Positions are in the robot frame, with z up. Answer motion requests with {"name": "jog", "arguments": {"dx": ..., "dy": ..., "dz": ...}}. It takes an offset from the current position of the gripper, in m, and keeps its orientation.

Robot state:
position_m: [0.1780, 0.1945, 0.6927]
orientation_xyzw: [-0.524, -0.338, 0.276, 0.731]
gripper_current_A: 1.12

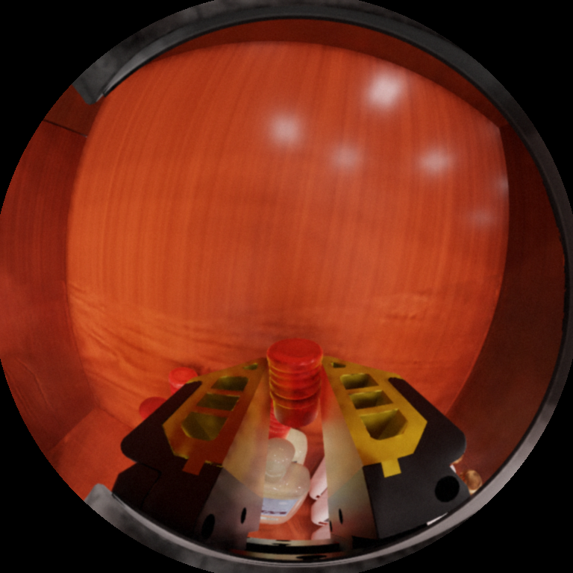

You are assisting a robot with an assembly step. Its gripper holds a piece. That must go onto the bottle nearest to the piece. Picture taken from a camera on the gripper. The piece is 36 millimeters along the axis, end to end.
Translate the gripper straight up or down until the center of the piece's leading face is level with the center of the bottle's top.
{"name": "jog", "arguments": {"dx": 0.0000, "dy": 0.0000, "dz": -0.0319}}
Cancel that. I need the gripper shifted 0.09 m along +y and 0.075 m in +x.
{"name": "jog", "arguments": {"dx": 0.0750, "dy": 0.0900, "dz": 0.0000}}
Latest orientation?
[-0.524, -0.338, 0.276, 0.731]
